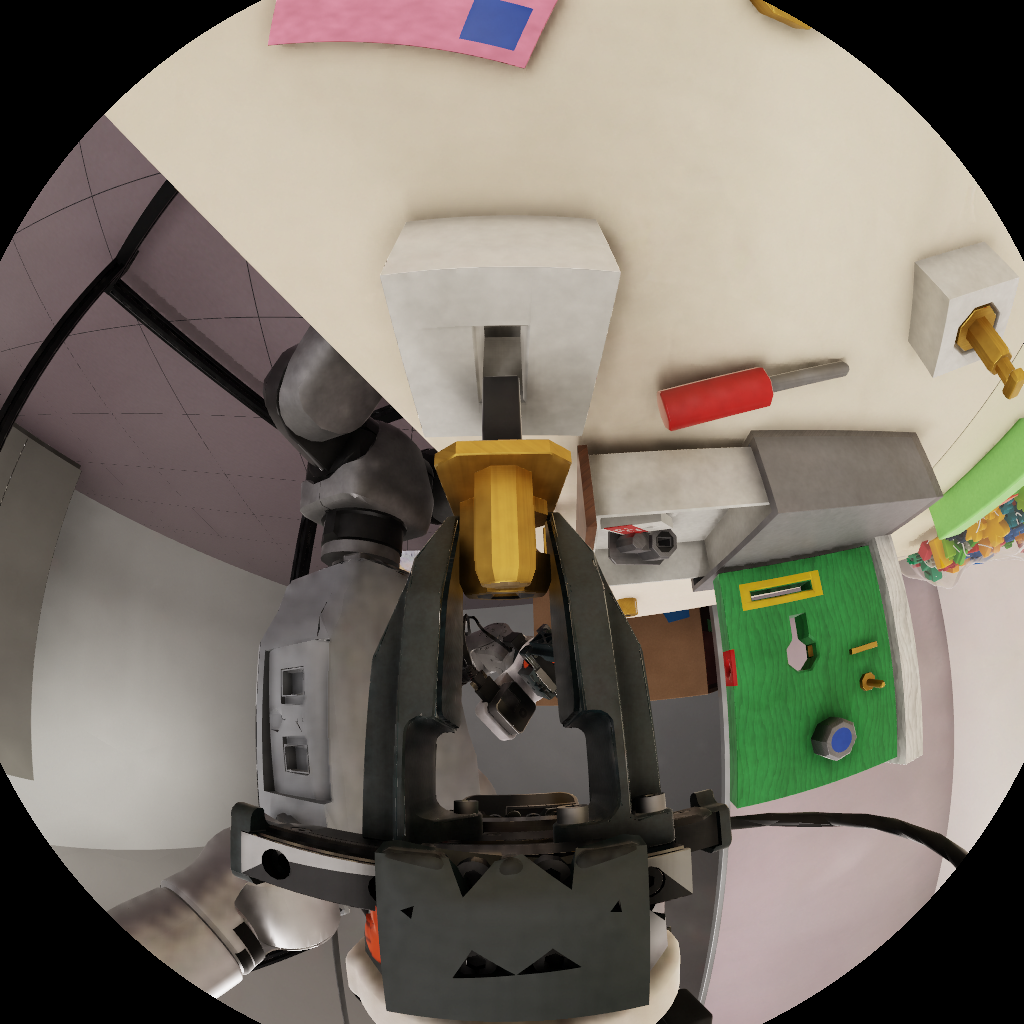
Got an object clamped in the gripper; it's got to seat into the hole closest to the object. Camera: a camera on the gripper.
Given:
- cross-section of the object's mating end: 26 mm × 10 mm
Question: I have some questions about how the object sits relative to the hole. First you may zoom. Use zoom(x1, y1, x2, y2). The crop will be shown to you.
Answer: zoom(210, 270, 650, 710)
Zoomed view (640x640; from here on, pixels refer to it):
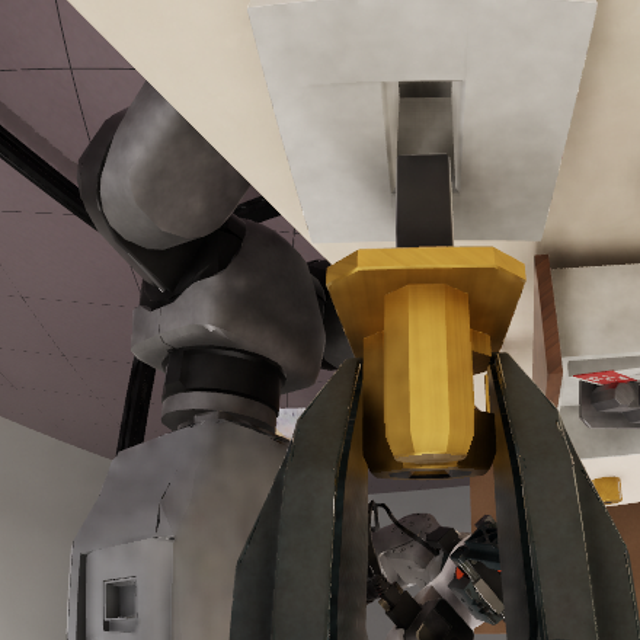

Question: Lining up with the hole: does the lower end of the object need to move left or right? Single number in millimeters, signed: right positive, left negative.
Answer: 0.2

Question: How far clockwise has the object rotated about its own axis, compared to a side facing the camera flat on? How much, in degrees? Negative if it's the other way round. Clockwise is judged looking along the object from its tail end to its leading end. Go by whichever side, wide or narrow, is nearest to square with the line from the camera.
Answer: 0

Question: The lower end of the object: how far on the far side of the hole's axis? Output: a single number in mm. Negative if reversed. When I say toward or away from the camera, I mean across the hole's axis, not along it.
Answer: 10.3

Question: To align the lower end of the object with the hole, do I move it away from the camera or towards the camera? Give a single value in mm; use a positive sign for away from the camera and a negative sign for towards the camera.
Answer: -10.3

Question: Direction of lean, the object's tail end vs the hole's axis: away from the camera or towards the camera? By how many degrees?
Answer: 7 degrees away

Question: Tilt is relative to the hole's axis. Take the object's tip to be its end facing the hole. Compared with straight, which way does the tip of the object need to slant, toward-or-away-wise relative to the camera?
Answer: Away from the camera

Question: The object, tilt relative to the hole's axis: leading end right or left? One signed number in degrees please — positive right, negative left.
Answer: -1

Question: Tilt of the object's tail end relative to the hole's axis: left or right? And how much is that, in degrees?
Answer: 1 degree right
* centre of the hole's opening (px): (424, 142)
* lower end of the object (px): (423, 189)
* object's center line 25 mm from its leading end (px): (425, 301)
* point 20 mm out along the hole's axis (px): (424, 221)
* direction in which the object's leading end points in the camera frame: [-0.03, -0.95, 0.32]
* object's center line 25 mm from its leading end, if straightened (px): (423, 293)
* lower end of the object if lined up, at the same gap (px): (424, 154)
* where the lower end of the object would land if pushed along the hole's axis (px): (423, 177)
